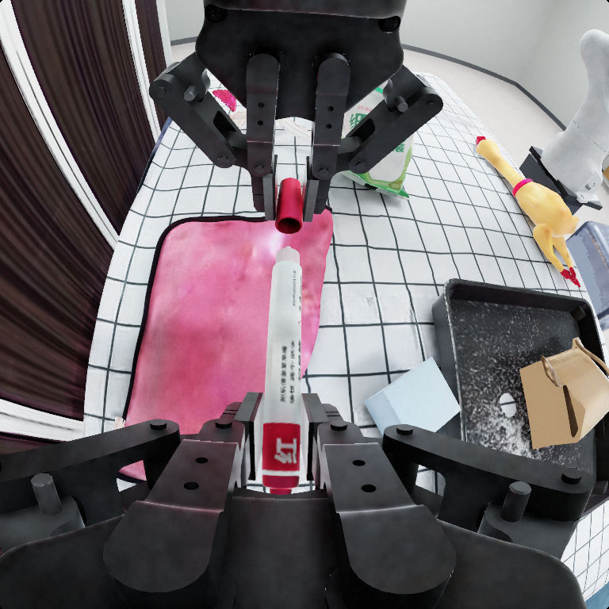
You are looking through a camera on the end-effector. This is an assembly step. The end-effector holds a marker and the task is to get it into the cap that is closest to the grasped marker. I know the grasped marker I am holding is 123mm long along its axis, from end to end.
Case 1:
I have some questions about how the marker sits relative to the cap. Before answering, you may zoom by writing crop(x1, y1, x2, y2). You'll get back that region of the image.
crop(230, 160, 390, 320)
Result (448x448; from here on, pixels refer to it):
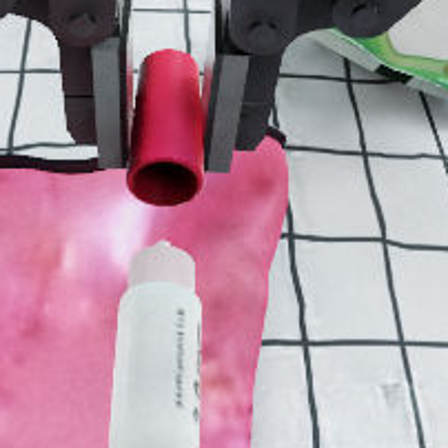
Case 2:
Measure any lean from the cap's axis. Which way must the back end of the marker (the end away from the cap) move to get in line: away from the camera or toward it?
Away from the camera
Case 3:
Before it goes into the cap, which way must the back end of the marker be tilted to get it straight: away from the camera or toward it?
The back end must be tilted 4° away from the camera.
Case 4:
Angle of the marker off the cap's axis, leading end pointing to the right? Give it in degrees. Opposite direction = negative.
1
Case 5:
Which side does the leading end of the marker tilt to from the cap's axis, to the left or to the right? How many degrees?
Right, 1 degree
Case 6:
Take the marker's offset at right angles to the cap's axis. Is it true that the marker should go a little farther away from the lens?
Yes
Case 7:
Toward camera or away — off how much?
1.7 mm toward the camera.
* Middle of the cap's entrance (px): (164, 184)
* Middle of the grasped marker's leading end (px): (163, 242)
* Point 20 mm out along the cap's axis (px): (162, 261)
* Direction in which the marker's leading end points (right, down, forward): [0.00, -0.87, 0.50]
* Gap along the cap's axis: 16.6 mm
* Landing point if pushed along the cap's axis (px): (165, 178)
